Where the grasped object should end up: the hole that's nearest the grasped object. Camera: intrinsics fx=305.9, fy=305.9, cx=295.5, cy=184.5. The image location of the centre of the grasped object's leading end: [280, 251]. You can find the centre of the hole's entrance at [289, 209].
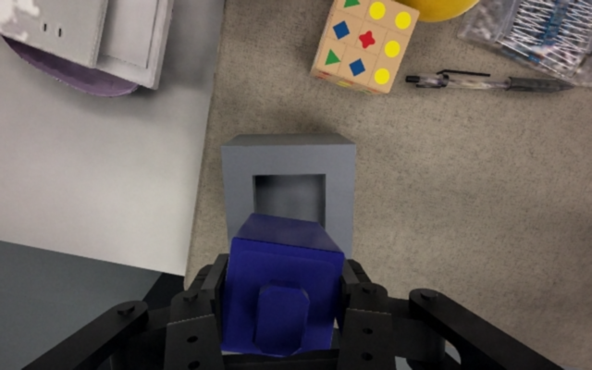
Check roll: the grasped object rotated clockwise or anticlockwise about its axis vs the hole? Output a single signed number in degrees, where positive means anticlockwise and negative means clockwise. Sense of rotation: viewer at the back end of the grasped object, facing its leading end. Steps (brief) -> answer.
Across its leading end, its midline runs from [245, 246] to [314, 256]
Matched to the hole, that would run from [245, 252] to [314, 250]
So it's rolled about 10° clockwise
Answer: -10
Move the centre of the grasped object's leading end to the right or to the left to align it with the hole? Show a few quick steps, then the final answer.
Leading end at [280, 251], hole at [289, 209]
Gap along the axis ≈ 21.1 mm
Pushed straight in, it lands at [281, 237]
Its miss has a component of 8.1 px to the left
Scale that way ≈ 1.44 px/mm
Offset = 8.1 / 1.44 = 5.6 mm
Answer: right
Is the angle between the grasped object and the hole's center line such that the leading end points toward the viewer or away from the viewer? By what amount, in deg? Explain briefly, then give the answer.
If it were straight, the grasped object would be seen about 28° from end-on
It's seen about 14° from end-on
Its back end leans 28 - 14 = 14° toward the viewer, so its leading end points away from the viewer
Answer: away, 14 deg
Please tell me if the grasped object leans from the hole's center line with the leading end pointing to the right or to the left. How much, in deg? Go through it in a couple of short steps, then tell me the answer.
Leading end at [280, 251]
50 mm back along its center line: [280, 277]
If it were straight, that would be at [277, 300]
The difference has a component of 2.3 px to the right
At about 2.09 px/mm, that's 2.3 / 2.09 = 1.1 mm
Its back end leans asin(1.1 / 50) = 1° that way, so its leading end points to the left
Answer: left, 1 deg
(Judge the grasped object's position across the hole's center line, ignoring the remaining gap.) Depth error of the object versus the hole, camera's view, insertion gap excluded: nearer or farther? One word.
farther
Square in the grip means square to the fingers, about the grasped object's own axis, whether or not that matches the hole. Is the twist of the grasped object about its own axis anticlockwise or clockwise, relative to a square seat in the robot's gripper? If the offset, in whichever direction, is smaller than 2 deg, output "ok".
clockwise
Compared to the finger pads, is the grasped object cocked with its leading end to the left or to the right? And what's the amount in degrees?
0 deg
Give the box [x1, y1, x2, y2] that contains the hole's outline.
[251, 173, 326, 243]
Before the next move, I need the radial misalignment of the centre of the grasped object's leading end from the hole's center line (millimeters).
22.0 mm
